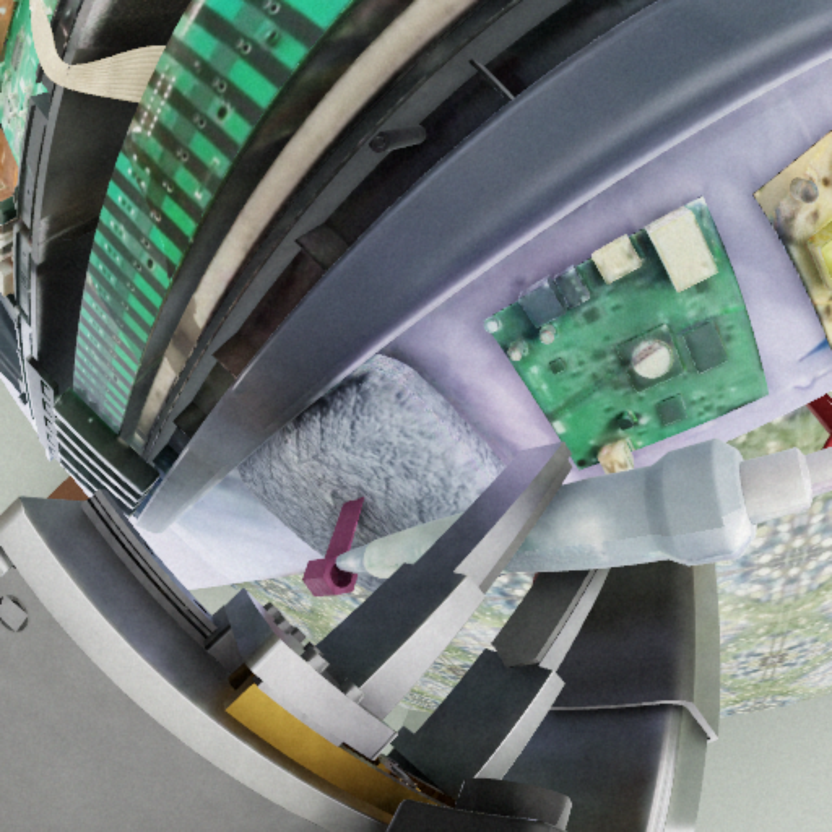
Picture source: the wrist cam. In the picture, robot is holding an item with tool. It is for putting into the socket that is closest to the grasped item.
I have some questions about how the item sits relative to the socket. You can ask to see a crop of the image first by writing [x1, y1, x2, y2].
[240, 480, 410, 650]
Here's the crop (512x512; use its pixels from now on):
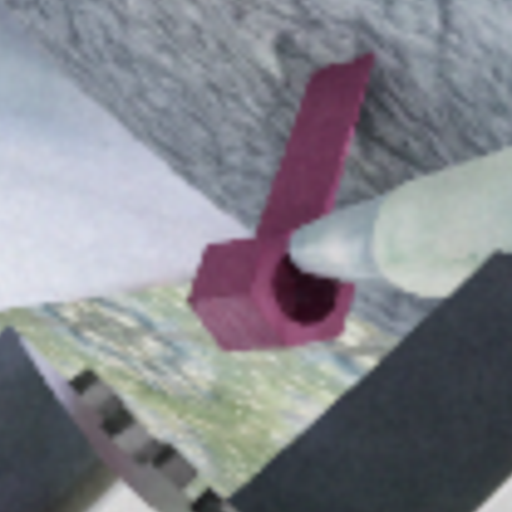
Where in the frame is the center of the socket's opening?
(305, 286)
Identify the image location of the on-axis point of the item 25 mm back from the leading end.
(391, 243)
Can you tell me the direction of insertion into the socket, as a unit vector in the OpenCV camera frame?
[-0.70, 0.36, 0.62]
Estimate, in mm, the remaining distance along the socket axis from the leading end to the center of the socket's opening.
0.7 mm
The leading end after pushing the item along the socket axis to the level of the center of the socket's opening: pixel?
(308, 249)
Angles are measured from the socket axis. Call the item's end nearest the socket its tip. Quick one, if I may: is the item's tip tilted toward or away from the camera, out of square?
Away
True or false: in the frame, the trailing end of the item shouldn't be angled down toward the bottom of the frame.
True
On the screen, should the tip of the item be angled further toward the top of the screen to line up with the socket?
No
